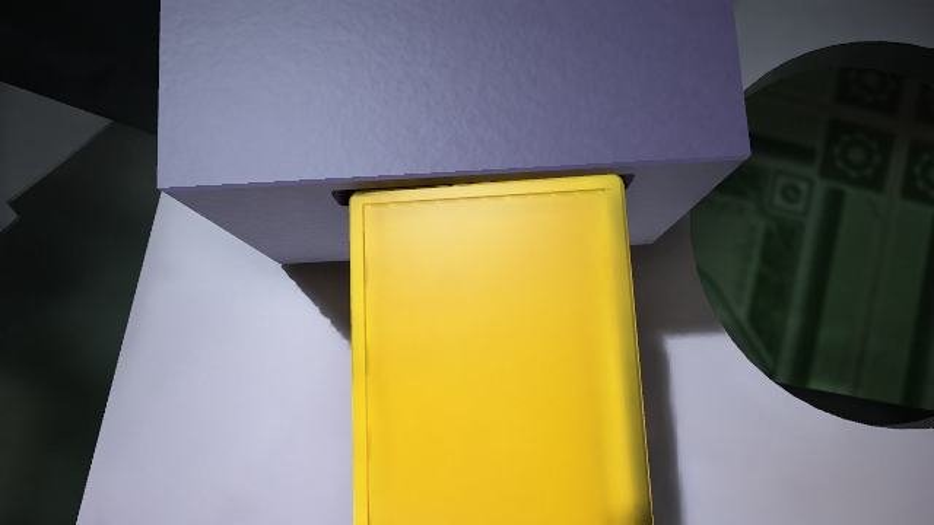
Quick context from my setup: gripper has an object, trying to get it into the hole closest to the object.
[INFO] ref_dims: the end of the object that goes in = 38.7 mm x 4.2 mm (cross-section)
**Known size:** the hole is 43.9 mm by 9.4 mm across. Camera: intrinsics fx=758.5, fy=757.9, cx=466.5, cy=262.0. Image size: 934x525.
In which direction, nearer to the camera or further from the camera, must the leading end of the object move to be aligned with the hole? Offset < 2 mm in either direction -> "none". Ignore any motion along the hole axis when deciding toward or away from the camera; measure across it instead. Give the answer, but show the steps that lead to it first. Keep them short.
Leading end at [483, 183], hole at [482, 190]
Gap along the axis ≈ 0.3 mm
Pushed straight in, it lands at [483, 181]
Its miss has a component of 9.5 px nearer to the camera
Scale that way ≈ 1.85 px/mm
Offset = 9.5 / 1.85 = 5.1 mm
=> Further

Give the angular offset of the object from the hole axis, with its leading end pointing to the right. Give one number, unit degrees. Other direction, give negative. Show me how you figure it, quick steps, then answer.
Leading end at [483, 183]
30 mm back along its center line: [493, 398]
If it were straight, that would be at [495, 398]
The difference has a component of 2.4 px to the left
At about 7.45 px/mm, that's 2.4 / 7.45 = 0.3 mm
Its back end leans asin(0.3 / 30) = 1° that way, so its leading end points to the right
=> 1

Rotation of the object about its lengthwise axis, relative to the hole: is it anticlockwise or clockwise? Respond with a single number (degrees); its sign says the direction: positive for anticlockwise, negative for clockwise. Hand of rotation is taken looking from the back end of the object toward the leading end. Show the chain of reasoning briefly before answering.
Across its leading end, its midline runs from [351, 193] to [621, 171]
Matched to the hole, that would run from [347, 189] to [619, 176]
So it's rolled about 7° anticlockwise
=> 7

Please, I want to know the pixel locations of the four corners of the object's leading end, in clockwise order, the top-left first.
[347, 189], [622, 167], [620, 176], [355, 197]

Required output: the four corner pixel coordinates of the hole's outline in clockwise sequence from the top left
[328, 190], [637, 173], [625, 190], [340, 206]

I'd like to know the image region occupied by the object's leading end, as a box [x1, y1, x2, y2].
[347, 167, 622, 197]

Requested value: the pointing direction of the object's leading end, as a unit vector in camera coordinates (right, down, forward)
[-0.04, -0.98, 0.18]
